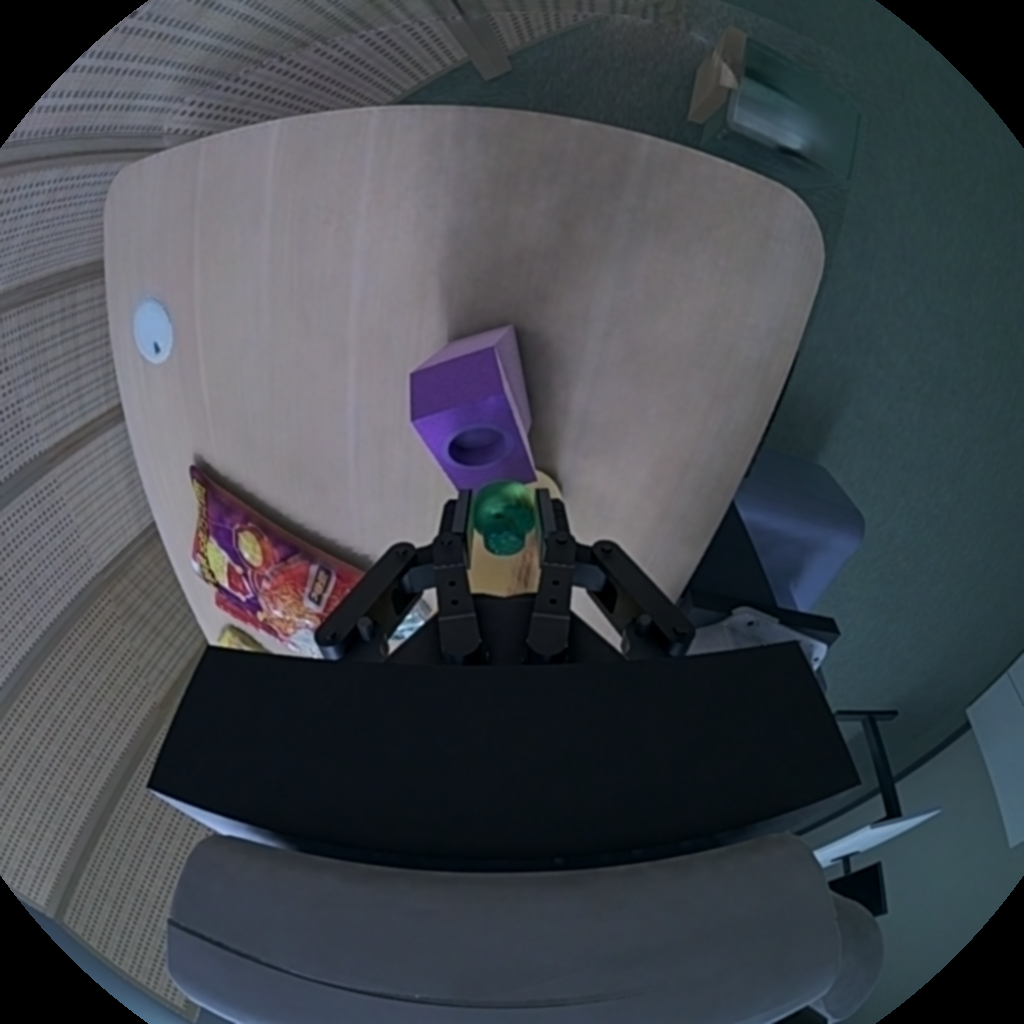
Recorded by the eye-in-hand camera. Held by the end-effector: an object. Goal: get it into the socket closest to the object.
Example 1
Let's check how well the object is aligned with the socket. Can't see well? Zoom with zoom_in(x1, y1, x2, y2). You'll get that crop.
zoom_in(390, 390, 580, 580)
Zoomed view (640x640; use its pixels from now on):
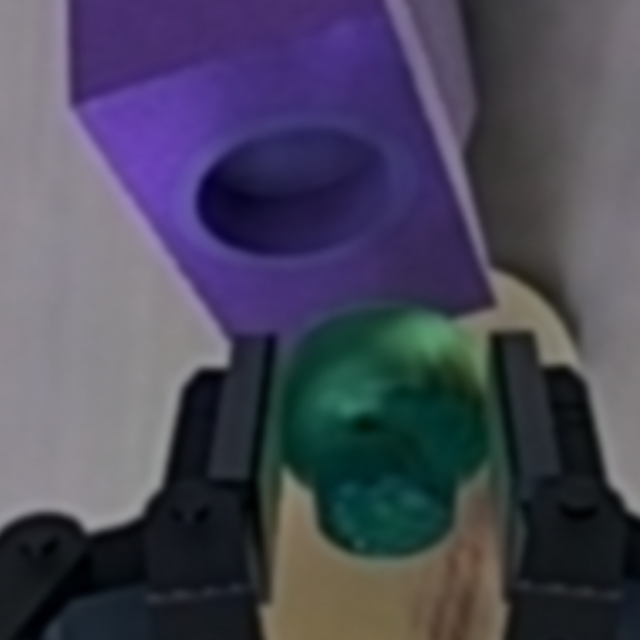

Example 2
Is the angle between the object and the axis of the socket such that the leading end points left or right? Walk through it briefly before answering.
Leading end at x=383, y=372
20 mm back along its center line: x=385, y=474
If it were straight, that would be at x=405, y=485
The difference has a component of 17.4 px left
At about 6.81 px/mm, that's 17.4 / 6.81 = 2.6 mm
Its rear end leans asin(2.6 / 20) = 7° that way, so its leading end points right
Answer: Right

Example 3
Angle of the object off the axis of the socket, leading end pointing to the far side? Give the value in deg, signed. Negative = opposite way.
11
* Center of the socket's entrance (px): x=295, y=195
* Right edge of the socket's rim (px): x=396, y=178
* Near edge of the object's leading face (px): x=375, y=300
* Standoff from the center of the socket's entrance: 37.0 mm
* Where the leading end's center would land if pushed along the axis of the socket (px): x=349, y=188
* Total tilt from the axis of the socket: 13°
